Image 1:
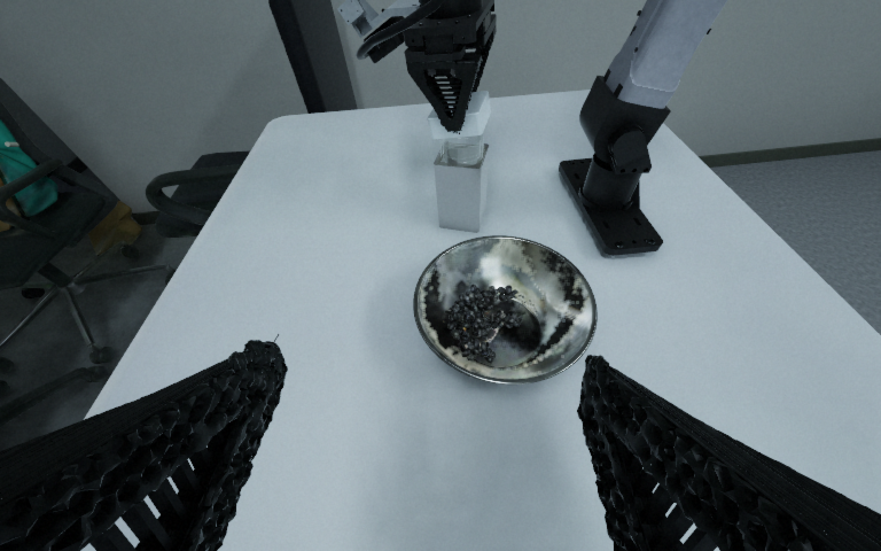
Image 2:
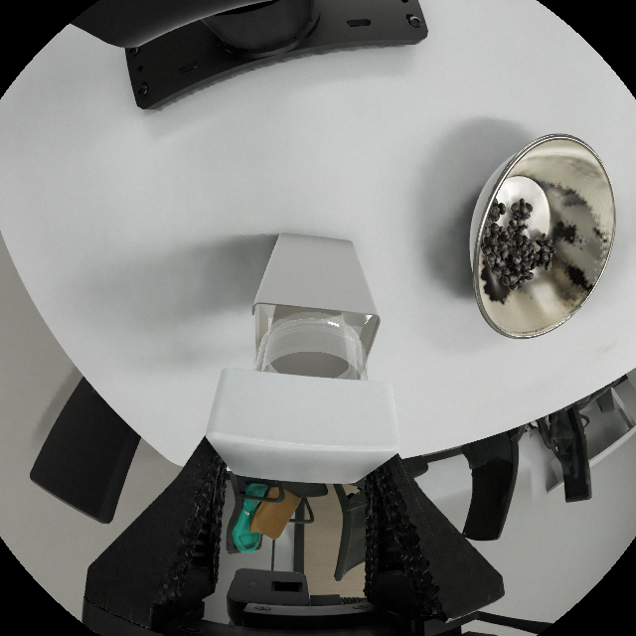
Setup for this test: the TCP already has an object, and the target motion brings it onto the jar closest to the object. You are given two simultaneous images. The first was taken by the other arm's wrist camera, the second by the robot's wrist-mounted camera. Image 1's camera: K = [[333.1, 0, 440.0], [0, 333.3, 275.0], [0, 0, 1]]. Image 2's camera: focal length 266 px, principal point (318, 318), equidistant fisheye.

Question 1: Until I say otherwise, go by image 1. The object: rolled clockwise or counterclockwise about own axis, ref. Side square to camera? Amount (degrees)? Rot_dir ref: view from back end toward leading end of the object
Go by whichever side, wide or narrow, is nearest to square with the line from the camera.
17 deg clockwise
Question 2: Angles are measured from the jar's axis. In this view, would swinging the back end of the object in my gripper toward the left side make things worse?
Yes
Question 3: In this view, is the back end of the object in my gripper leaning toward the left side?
Yes
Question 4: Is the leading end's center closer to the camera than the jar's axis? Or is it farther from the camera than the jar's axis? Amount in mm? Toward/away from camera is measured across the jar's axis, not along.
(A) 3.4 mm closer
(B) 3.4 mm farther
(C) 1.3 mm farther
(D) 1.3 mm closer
B
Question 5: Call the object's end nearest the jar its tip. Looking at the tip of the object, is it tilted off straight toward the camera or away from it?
Toward
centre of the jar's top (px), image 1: (461, 138)
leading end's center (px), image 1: (461, 125)
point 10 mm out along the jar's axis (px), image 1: (461, 129)
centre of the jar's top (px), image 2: (310, 388)
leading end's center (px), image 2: (301, 413)
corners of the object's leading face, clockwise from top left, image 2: (218, 365), (395, 381), (354, 439), (239, 429)
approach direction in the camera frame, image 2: [-0.01, -0.58, 0.81]
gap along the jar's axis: 13.5 mm
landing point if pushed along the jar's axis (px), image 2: (302, 388)
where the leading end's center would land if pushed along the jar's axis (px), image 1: (462, 136)
